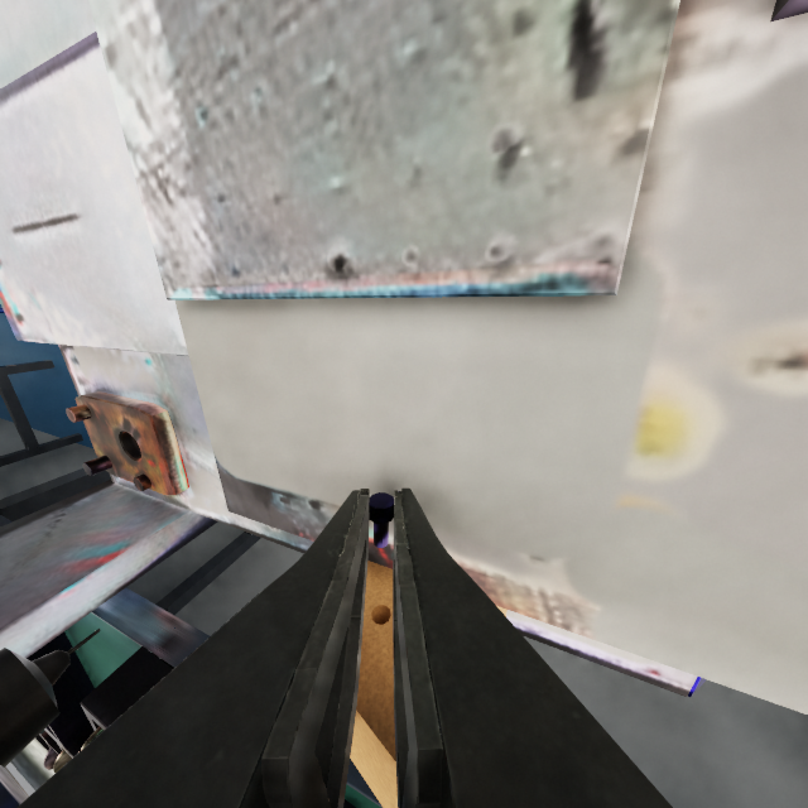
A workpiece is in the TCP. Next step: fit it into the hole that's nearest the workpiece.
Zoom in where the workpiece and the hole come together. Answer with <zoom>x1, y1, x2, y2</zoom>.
<zoom>250, 470, 450, 670</zoom>
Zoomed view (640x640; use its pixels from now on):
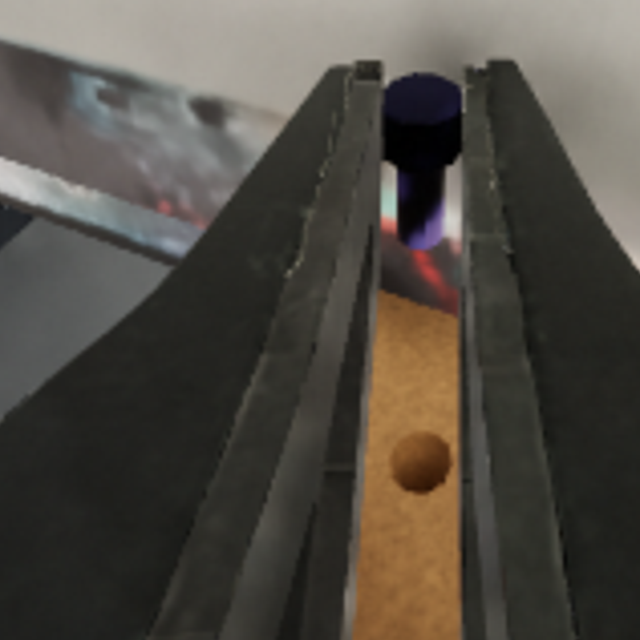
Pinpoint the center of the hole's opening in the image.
(421, 461)
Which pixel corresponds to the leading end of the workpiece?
(420, 235)
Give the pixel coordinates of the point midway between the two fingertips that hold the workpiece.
(423, 112)
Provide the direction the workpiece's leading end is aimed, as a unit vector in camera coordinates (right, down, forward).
[-0.03, 0.95, 0.30]
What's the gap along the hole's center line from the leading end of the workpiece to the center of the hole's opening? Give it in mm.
28 mm
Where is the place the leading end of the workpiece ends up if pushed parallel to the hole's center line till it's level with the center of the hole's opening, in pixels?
(421, 429)
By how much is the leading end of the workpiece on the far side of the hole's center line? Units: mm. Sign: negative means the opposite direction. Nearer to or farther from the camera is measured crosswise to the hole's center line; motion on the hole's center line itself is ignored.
4
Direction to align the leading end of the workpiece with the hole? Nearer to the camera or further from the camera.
Nearer
